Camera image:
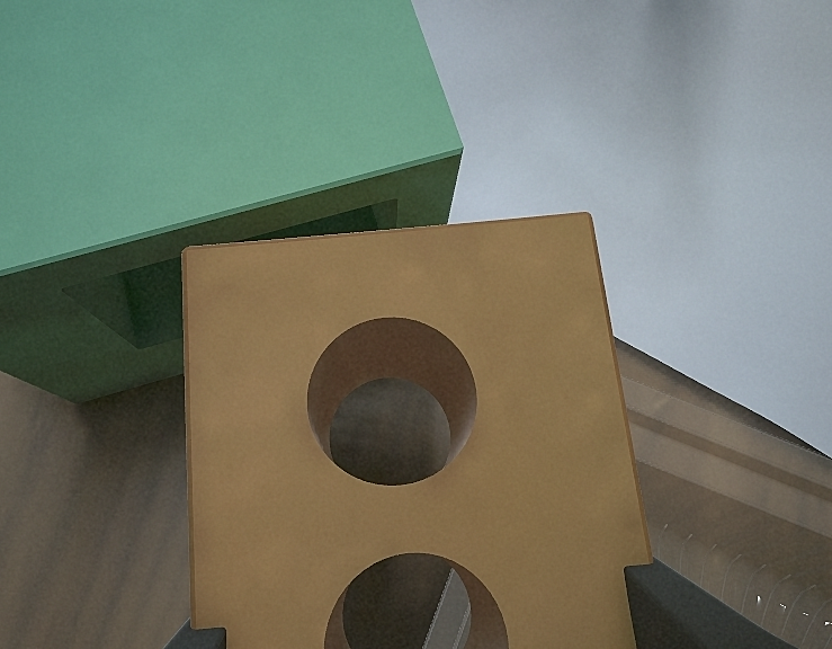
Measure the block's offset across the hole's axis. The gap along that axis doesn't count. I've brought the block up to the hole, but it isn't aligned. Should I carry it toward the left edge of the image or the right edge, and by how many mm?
The left edge, 22 mm
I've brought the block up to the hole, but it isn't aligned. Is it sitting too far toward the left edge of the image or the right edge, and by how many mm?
The right edge, 22 mm
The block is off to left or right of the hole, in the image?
Right
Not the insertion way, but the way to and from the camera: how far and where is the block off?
22 mm too close to the camera
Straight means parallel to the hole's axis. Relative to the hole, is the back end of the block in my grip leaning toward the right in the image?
No
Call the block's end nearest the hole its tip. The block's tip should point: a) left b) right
a
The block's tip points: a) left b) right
b
